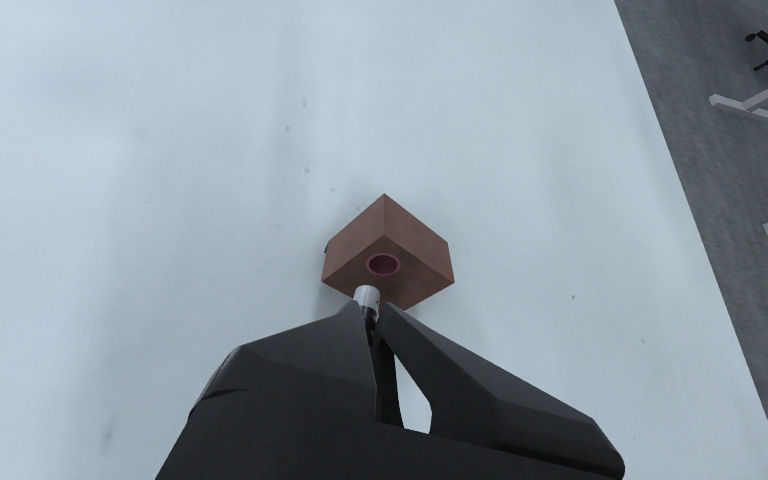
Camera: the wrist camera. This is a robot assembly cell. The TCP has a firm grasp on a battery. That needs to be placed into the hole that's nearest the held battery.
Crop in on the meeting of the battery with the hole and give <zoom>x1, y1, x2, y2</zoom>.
<zoom>320, 230, 420, 330</zoom>
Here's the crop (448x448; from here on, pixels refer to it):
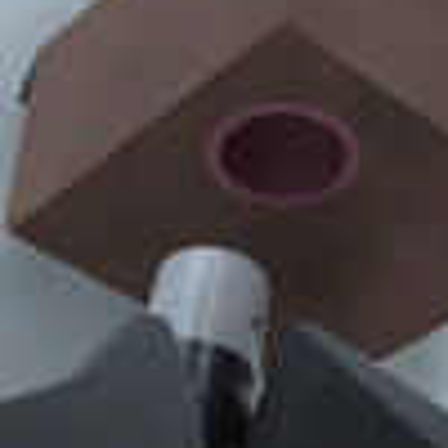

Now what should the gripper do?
Swing the battery's rear end 6 degrees right, pivoting on its leading end. Shift the battery 6 mm right and 2 mm towards the camera. Then guide it straight in.
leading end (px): (215, 274)
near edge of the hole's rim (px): (286, 112)
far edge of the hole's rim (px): (280, 197)
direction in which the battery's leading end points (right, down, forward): [0.11, -0.69, 0.72]
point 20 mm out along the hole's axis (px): (279, 330)

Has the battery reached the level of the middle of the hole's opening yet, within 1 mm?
no
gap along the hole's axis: 13 mm
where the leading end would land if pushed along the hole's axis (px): (222, 164)
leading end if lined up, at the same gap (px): (281, 266)
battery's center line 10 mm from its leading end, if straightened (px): (209, 369)
